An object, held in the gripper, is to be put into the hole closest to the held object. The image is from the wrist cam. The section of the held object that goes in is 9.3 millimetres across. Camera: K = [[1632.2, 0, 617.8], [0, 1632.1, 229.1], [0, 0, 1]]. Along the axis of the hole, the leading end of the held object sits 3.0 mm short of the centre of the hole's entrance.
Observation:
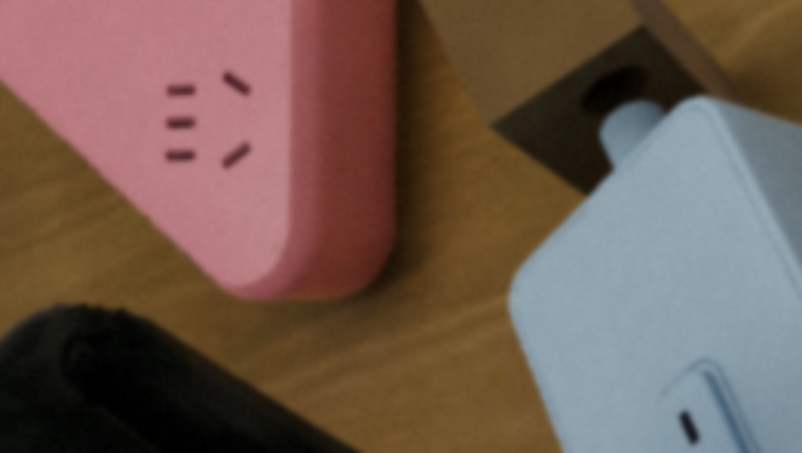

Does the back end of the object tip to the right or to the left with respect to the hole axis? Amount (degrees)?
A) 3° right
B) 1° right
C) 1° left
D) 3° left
D
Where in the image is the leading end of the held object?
[630, 121]
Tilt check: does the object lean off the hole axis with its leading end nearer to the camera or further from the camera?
Further
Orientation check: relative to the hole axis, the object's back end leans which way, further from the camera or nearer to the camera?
Nearer
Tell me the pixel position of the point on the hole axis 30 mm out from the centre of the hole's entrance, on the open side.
[718, 275]
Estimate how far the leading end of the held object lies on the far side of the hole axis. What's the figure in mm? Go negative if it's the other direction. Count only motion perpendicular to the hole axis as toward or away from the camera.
4.4
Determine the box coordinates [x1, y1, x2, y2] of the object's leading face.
[598, 98, 663, 145]
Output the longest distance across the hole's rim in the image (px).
79
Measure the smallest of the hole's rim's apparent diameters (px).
36
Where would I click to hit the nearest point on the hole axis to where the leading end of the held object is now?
[625, 108]
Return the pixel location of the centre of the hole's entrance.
[615, 90]
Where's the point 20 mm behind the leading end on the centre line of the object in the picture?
[685, 236]
